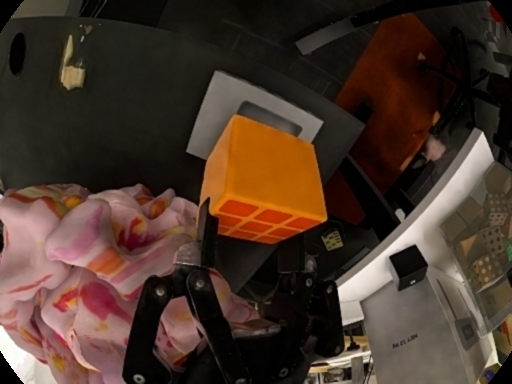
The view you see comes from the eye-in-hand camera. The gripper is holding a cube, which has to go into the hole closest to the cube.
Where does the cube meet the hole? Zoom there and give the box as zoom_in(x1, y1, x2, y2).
zoom_in(170, 70, 370, 270)
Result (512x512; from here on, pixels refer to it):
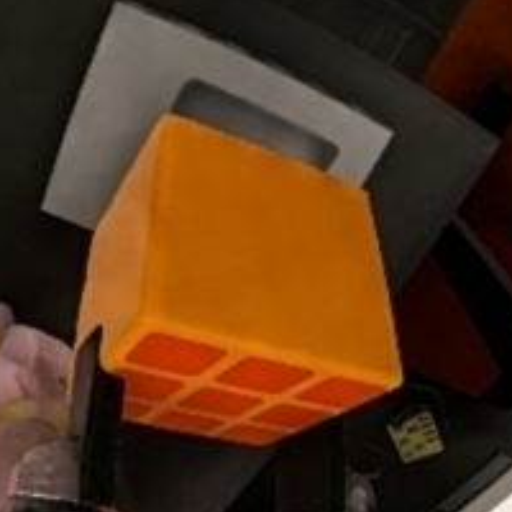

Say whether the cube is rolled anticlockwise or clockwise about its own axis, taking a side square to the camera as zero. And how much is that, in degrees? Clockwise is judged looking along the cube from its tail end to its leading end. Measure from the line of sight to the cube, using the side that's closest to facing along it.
Clockwise, 21.2 degrees

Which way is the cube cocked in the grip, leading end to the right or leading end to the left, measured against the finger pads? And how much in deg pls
Right, 5.0 degrees

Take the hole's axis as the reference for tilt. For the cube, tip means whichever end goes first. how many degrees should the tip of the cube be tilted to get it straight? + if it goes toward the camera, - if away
-26.1°

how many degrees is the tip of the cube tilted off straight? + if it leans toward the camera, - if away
+26.1°

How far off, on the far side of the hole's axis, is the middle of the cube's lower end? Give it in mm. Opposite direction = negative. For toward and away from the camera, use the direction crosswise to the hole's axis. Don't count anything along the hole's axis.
-5.7

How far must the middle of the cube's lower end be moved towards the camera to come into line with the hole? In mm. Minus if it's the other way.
-5.7

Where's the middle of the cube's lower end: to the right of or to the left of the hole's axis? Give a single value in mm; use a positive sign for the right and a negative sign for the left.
-0.7

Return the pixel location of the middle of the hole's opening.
[226, 178]

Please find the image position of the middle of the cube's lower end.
[221, 209]

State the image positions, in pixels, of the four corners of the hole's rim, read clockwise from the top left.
[178, 70], [341, 147], [267, 273], [118, 210]

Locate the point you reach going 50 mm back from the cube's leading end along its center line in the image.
[209, 378]

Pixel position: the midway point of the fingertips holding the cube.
[212, 349]

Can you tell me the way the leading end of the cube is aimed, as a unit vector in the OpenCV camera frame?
[0.06, -0.86, 0.50]

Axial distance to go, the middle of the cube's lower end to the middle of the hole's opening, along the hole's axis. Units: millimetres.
Can't tell exactly from this far: probably 27 to 47 mm. A closer look would settle it.

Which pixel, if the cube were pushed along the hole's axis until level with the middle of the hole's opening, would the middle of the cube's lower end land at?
[225, 162]

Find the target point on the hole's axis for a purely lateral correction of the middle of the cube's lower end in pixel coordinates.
[222, 228]

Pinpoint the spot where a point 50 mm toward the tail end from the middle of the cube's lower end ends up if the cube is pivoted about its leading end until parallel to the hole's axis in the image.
[212, 309]

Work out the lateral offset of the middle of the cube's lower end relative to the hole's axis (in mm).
5.7 mm
